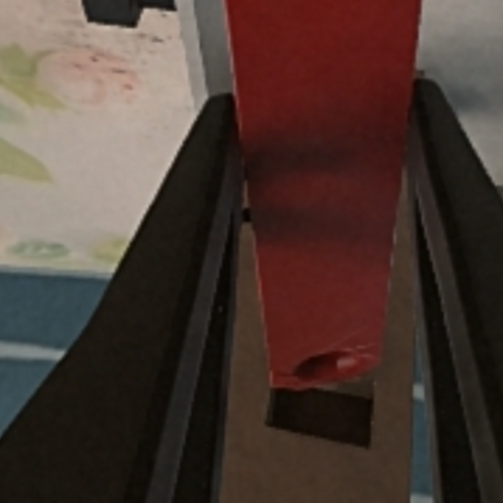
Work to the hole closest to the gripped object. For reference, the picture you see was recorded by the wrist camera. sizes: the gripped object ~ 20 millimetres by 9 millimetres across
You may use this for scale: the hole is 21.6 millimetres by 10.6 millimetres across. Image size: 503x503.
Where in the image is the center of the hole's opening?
(321, 402)

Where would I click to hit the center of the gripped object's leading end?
(322, 353)

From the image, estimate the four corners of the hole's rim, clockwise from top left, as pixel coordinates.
(275, 359), (375, 379), (370, 449), (264, 426)

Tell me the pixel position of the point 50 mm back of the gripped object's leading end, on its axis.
(322, 231)

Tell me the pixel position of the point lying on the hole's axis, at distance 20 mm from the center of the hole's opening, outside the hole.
(320, 364)

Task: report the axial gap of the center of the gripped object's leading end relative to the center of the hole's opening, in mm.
26.2 mm

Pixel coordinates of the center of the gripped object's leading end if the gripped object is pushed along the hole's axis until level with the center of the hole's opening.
(323, 404)

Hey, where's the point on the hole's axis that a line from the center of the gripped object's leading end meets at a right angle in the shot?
(319, 351)

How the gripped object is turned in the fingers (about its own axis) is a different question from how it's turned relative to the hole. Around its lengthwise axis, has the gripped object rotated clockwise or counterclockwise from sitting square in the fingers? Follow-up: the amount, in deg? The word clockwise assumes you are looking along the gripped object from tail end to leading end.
Counterclockwise, 8°

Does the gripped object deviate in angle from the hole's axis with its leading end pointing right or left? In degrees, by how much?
0°

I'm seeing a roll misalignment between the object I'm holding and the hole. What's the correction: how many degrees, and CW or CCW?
18° CW

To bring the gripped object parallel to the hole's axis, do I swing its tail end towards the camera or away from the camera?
Away

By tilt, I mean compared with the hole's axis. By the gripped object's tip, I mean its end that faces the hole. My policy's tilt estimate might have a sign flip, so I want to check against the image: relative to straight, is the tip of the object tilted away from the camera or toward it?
The tip is tilted away from the camera.
